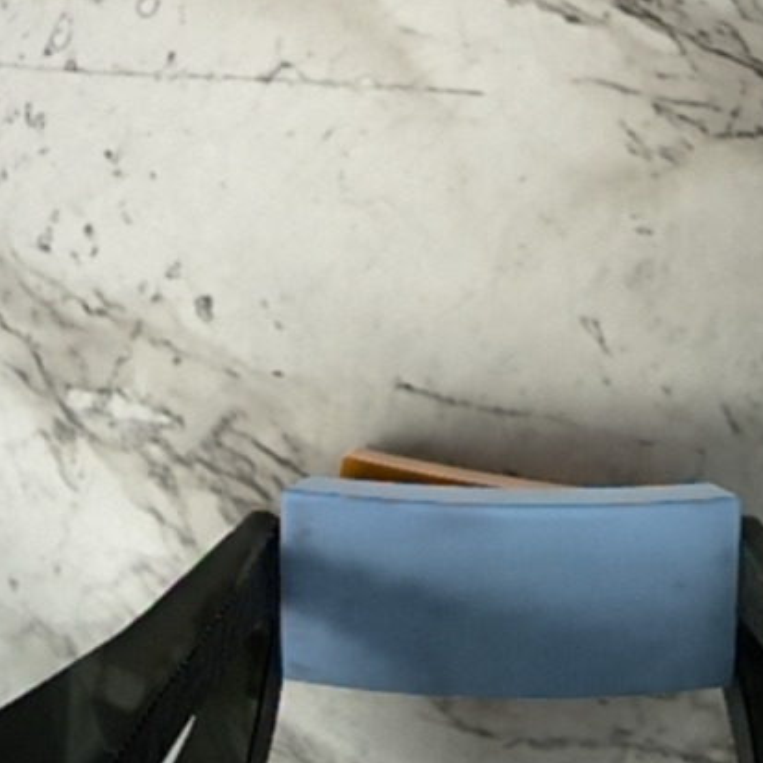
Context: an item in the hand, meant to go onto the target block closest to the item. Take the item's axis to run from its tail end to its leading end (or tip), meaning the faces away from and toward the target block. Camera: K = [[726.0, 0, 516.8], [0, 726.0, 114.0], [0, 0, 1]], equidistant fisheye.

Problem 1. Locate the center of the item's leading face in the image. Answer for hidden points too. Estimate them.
(509, 577)

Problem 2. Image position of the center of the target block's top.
(507, 573)

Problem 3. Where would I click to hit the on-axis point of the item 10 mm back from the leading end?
(509, 597)

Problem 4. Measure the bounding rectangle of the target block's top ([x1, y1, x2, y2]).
[311, 453, 699, 667]

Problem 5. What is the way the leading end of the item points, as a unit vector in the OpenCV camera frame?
[-0.01, 0.35, 0.94]

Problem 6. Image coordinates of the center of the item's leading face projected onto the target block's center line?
(511, 587)

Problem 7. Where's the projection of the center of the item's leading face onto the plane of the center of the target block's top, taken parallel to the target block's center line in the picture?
(505, 564)

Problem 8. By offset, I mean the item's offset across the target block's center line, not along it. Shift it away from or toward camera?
Away

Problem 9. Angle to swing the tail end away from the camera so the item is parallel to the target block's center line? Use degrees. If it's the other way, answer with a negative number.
1

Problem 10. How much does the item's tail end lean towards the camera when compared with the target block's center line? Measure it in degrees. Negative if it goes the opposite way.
1

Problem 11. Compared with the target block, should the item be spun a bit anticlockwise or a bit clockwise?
clockwise

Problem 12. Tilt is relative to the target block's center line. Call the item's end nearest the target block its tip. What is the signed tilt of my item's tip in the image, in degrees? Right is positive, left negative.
4°

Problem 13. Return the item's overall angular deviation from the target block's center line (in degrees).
4

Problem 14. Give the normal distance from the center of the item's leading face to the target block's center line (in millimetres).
2
